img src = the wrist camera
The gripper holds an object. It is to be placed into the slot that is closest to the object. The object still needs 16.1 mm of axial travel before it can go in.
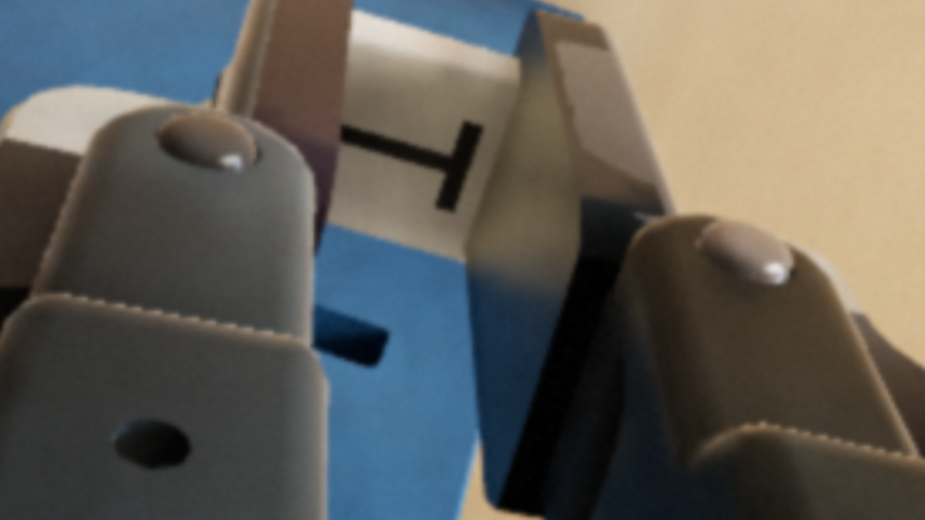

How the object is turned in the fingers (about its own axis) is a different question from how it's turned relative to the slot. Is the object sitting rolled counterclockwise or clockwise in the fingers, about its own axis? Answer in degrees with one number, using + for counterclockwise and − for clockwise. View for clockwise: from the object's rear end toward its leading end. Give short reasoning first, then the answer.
Across its leading end, its midline runs from (272, 196) to (482, 257)
Square in the fingers, that would run from (270, 203) to (482, 249)
So it's rolled about 6° clockwise
Final answer: -6
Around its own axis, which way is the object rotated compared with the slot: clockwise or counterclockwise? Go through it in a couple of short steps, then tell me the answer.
Across its leading end, its midline runs from (272, 196) to (482, 257)
Matched to the slot, that would run from (274, 191) to (481, 262)
So it's rolled about 5° counterclockwise
Final answer: Counterclockwise
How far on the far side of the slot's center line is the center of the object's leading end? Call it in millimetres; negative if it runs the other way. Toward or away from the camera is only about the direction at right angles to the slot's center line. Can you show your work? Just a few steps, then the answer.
Leading end at (377, 226), slot at (280, 313)
Gap along the axis ≈ 16.1 mm
Pushed straight in, it lands at (333, 361)
Its miss has a component of 30.0 px closer to the camera
Scale that way ≈ 7.61 px/mm
Offset = 30.0 / 7.61 = 3.9 mm
Final answer: -3.9
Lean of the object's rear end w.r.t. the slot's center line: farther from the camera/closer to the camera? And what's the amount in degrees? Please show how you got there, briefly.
If it were straight, the object would be seen about 52° from end-on
It's seen about 52° from end-on
Its rear end leans 52 - 52 = 0°
Final answer: 0°
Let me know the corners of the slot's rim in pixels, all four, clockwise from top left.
(188, 258), (391, 331), (376, 371), (166, 296)
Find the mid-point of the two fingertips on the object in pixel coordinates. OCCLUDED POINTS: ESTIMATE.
(411, 100)
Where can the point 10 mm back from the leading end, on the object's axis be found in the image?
(406, 134)
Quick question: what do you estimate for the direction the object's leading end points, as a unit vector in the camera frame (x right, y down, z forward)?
[-0.27, 0.83, 0.49]
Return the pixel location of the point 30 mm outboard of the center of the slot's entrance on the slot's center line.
(359, 51)
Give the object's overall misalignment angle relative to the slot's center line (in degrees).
1
